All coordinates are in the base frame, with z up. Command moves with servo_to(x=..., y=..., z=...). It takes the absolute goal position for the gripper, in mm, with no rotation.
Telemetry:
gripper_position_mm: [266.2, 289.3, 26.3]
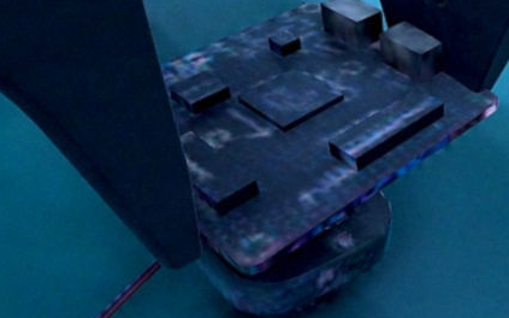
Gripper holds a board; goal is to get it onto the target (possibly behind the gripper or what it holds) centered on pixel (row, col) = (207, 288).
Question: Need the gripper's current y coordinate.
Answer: 289.3 mm
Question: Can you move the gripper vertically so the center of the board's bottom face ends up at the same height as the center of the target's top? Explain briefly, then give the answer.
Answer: Now at [266.2, 289.3, 26.3]
Move by [0.0, 0.0, -15.2]
x: 266.2 + 0.0 = 266.2
y: 289.3 + 0.0 = 289.3
z: 26.3 - 15.2 = 11.1
=> servo_to(x=266.2, y=289.3, z=11.1)
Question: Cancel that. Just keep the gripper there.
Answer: servo_to(x=266.2, y=289.3, z=26.3)
